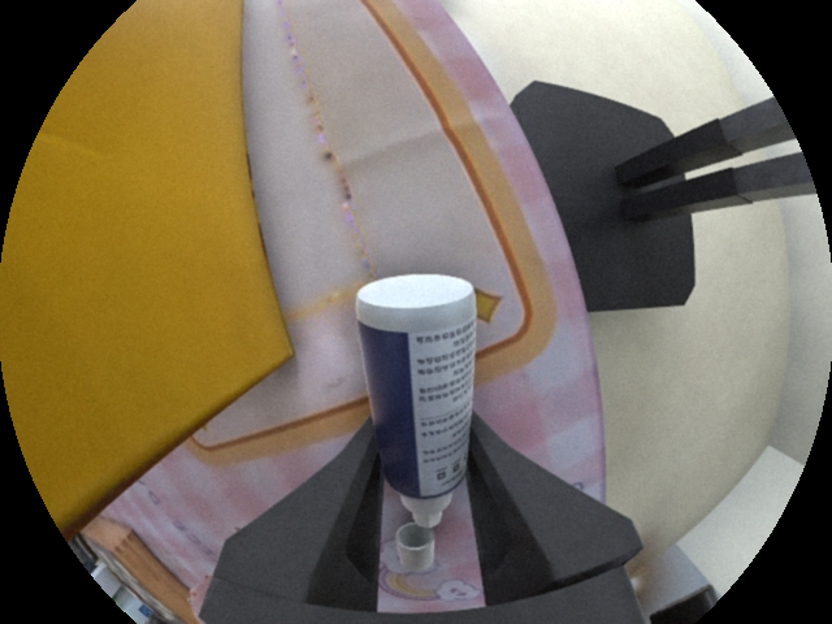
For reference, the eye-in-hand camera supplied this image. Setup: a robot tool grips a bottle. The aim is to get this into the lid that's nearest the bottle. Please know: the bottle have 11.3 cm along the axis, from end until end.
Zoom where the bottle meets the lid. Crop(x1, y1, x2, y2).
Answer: crop(360, 430, 500, 570)
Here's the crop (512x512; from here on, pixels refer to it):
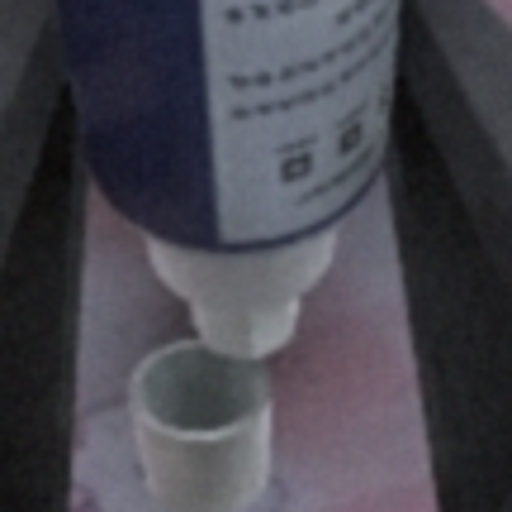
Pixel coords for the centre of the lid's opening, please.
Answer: (199, 387)
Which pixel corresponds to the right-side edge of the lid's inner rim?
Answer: (260, 384)
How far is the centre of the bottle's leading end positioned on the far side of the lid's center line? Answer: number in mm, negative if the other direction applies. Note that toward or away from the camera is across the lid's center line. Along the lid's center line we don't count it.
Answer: +8.7
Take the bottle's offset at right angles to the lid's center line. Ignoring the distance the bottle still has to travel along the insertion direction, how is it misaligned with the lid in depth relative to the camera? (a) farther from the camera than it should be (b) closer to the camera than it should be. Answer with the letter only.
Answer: a
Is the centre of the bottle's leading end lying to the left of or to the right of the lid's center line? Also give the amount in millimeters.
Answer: 6.5 mm right
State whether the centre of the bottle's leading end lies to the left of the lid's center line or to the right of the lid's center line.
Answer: Right
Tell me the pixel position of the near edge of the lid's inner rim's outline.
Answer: (201, 432)
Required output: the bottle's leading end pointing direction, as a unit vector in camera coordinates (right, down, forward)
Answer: [0.05, 0.93, 0.36]
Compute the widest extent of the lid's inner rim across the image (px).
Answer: 120
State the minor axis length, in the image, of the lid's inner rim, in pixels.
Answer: 85
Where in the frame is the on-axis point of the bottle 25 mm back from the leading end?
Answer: (240, 220)
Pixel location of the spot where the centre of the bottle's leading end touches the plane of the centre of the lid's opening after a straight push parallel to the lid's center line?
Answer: (246, 338)
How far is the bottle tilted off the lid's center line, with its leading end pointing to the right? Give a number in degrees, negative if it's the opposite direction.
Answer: +1
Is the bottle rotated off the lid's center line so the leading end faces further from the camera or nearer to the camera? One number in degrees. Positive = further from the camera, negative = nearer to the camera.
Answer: +14
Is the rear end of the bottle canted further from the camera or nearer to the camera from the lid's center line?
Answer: Nearer
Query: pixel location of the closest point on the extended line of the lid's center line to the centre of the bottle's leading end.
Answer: (198, 366)
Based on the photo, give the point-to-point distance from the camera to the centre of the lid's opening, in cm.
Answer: 14.9 cm
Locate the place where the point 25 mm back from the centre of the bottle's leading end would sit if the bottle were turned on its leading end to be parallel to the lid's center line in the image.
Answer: (240, 183)
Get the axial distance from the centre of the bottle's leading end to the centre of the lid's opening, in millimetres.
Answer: 4.7
